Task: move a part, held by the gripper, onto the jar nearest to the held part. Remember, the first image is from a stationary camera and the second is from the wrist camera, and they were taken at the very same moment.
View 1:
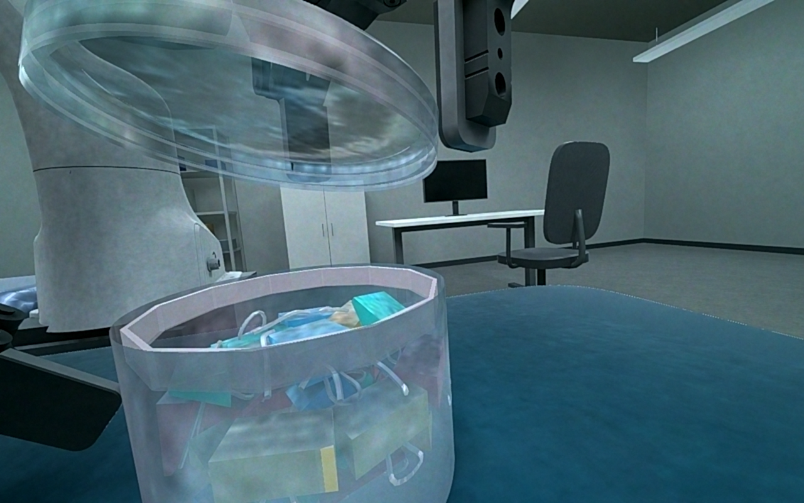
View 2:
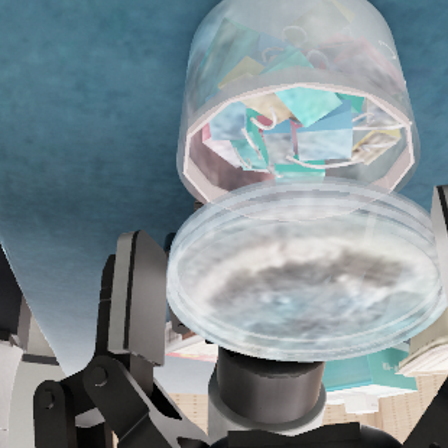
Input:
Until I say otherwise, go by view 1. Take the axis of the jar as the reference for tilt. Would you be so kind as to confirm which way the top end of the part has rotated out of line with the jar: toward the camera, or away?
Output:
Away
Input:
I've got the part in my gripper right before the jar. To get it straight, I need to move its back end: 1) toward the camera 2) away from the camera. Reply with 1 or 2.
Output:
1
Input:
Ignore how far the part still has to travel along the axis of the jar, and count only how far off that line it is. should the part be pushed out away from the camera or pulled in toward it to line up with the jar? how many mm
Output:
pushed out away from the camera, 2.5 mm
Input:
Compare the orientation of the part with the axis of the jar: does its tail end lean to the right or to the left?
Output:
right
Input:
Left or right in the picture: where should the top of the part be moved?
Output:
Left
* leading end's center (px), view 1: [274, 154]
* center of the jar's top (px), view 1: [302, 291]
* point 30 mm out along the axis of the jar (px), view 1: [292, 203]
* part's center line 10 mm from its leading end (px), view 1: [277, 122]
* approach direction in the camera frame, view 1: [0.07, 0.99, 0.13]
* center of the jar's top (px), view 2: [299, 166]
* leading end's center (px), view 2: [309, 276]
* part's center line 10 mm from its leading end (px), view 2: [310, 299]
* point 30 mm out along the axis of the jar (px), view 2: [303, 233]
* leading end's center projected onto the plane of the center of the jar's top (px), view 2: [302, 172]
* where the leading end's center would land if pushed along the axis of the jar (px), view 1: [291, 294]
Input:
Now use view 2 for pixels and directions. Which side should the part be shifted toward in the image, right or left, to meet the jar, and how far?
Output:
Left, 1.2 mm
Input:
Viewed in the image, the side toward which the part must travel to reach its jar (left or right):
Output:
Left
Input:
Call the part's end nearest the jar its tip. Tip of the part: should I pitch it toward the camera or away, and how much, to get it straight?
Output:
Toward, 12°
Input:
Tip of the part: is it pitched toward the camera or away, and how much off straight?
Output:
Away, 12°
